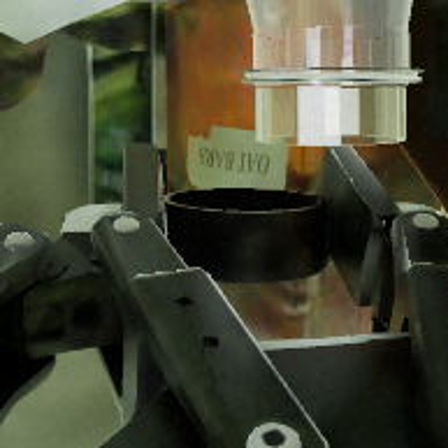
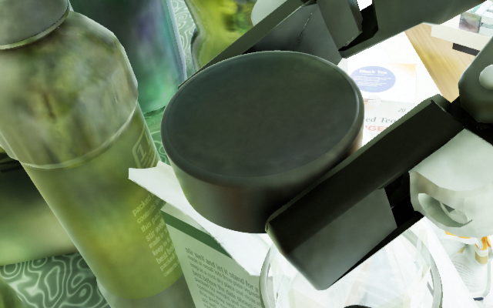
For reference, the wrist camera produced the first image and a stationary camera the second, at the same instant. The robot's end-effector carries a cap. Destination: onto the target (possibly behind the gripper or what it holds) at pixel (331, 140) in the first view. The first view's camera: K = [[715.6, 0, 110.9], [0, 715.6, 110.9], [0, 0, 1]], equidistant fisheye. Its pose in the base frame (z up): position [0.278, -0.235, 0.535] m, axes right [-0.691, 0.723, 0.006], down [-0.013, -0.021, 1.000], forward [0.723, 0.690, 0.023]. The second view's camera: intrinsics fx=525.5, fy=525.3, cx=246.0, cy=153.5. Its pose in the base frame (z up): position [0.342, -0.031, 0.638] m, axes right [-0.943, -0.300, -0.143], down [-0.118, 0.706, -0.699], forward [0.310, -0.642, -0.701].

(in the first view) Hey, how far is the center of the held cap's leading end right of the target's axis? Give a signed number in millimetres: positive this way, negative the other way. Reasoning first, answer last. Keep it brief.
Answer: Leading end at (244, 197), target at (331, 140)
Gap along the axis ≈ 13.2 mm
Pushed straight on, it lands at (244, 139)
Its miss has a component of 86.8 px left
Scale that way ≈ 4.47 px/mm
Offset = 86.8 / 4.47 = 19.4 mm
Answer: -19.4
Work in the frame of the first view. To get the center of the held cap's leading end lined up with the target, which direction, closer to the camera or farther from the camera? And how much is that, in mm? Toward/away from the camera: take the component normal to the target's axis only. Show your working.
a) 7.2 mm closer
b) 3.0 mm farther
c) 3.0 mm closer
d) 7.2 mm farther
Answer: The first view: leading end at (244, 197), target at (331, 140)
The second view: leading end at (268, 162), target at (347, 243)
Let g be the gap along the axis, d the offset away from the first view's camera, and s the offset to the right in the first view
s ≈ -19.4 mm
In the first view it looks 13.0 mm out along the axis: 1.0 g - 0.06 d = 13.0
In the second view it looks -16.2 mm across the axis (right is positive): -0.68 d + 0.73 s = -16.2
Solving: g = 13.2 mm, d = 3.0 mm
Answer: c
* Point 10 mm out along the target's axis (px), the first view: (330, 185)
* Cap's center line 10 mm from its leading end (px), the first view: (243, 240)
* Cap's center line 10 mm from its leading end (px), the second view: (262, 127)
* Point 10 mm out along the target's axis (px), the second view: (347, 213)
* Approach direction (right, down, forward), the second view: [0.14, 0.70, 0.70]
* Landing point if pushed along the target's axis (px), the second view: (275, 201)
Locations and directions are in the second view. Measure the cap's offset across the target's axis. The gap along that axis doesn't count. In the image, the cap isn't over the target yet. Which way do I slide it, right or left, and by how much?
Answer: Right, 14.8 mm
